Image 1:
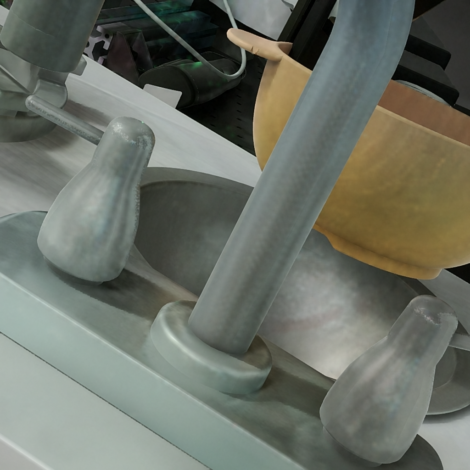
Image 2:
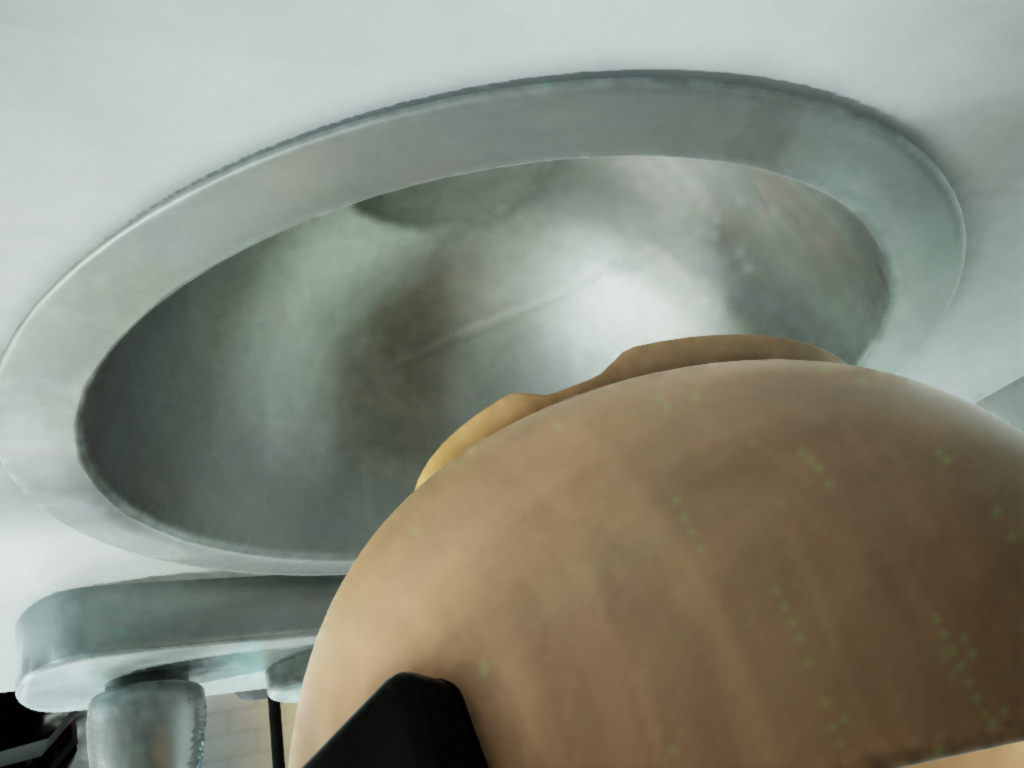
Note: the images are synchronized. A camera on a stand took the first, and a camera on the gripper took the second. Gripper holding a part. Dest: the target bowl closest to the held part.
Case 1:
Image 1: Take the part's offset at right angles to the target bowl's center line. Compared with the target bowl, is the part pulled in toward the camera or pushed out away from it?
Pushed out

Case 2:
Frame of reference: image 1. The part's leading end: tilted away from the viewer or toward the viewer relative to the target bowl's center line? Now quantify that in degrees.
Toward, 6°

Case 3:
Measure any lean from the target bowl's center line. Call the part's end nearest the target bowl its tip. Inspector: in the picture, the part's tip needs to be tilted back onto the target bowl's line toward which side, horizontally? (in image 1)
Left

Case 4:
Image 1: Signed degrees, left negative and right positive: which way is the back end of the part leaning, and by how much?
-3°

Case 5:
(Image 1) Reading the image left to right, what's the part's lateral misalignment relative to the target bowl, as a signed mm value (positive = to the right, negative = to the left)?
+12.1 mm
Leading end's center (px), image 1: (352, 234)
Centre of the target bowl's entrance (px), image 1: (294, 277)
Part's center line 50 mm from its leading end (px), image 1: (406, 121)
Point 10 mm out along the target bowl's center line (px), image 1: (305, 256)
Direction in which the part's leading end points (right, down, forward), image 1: [-0.40, 0.88, 0.26]
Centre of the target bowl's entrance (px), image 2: (503, 423)
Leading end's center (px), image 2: (639, 472)
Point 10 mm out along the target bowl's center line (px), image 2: (514, 472)
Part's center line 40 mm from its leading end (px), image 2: (716, 721)
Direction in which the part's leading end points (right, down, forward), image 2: [-0.19, -0.81, 0.55]
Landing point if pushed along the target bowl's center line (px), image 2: (608, 367)
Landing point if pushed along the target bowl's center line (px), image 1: (329, 275)

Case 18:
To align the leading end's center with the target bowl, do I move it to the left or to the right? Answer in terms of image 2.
Left

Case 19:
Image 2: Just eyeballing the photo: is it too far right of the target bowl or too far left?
It's too far right.
